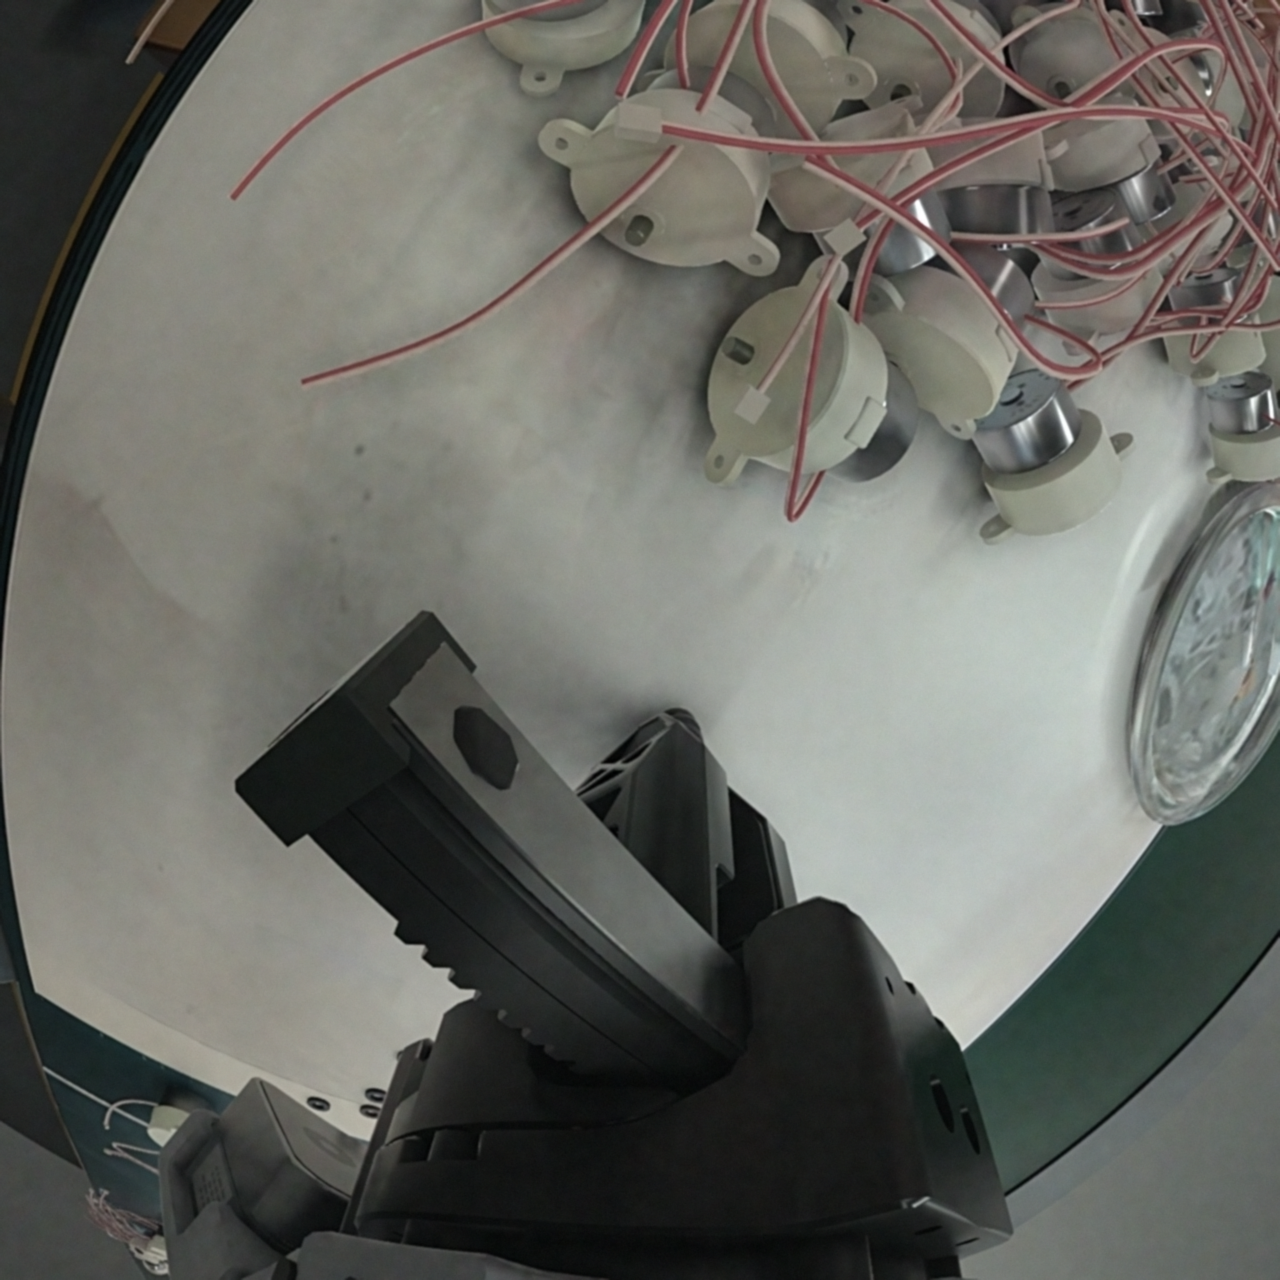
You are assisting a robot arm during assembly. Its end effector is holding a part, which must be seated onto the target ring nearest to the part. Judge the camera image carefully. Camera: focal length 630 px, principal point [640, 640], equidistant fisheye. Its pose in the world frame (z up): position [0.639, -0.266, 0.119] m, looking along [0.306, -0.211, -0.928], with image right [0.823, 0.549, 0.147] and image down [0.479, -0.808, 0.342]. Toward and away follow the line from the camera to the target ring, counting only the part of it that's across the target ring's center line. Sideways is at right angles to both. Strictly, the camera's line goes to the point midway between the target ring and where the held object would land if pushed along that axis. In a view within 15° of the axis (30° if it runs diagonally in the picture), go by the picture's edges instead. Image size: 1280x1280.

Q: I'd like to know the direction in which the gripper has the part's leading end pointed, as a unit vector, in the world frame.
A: [0.15, 0.19, -0.97]
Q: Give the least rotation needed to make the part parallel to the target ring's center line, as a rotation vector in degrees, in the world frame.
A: [-11, 9, 0]
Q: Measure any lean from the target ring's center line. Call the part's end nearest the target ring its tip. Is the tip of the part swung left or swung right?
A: It's swung right.
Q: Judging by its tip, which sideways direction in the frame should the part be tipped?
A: Left
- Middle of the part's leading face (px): [681, 741]
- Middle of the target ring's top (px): [679, 737]
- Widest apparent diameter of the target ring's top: 45 px
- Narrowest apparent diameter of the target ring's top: 38 px
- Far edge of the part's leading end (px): [688, 759]
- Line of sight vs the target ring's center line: 31°
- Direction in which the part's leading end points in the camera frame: [0.08, -0.41, 0.91]
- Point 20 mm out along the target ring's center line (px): [701, 789]
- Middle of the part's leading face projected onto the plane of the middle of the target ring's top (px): [679, 737]
